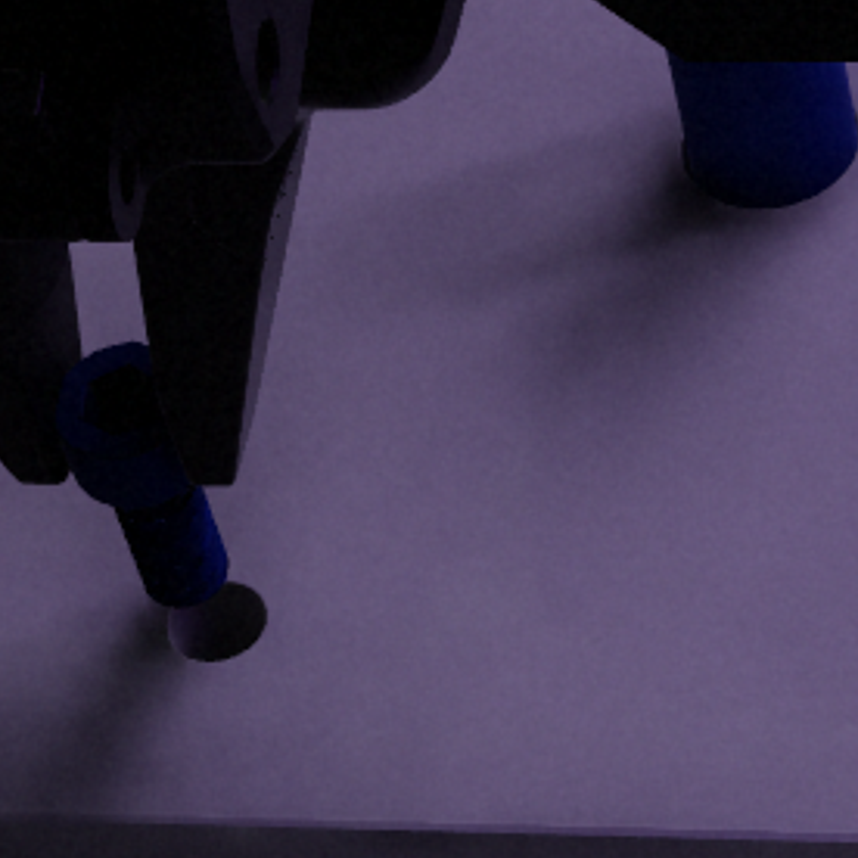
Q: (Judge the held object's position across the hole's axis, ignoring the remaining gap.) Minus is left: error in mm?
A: -1.3 mm
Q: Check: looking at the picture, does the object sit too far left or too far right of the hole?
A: Too far left
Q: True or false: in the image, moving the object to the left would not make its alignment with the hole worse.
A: False
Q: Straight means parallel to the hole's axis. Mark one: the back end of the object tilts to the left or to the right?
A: left
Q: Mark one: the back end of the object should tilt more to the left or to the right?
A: right
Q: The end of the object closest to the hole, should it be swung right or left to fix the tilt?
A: It should be swung left.
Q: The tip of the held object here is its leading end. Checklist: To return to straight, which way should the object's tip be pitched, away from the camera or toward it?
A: The tip should be pitched 6° toward the camera.
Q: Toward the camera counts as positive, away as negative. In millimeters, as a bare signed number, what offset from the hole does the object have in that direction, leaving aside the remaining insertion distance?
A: -3.0
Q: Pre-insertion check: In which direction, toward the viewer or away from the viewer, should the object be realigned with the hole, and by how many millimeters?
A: Toward the viewer, 3.0 mm
